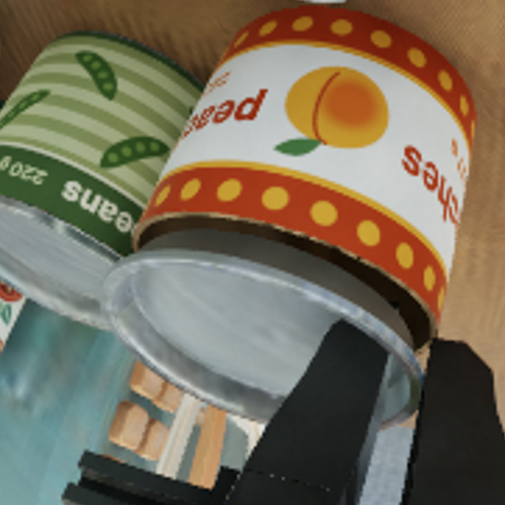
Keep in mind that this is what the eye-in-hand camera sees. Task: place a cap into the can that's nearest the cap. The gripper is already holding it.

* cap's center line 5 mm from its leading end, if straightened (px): [260, 347]
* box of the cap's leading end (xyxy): [131, 228, 415, 395]
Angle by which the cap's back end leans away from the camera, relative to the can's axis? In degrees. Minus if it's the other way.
-9
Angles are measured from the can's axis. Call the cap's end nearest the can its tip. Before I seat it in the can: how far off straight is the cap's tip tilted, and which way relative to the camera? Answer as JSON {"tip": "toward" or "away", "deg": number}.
{"tip": "away", "deg": 9}
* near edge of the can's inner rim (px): [302, 235]
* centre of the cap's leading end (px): [267, 325]
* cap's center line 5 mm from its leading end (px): [260, 346]
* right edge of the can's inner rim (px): [424, 345]
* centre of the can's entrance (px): [280, 299]
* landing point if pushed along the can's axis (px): [276, 300]
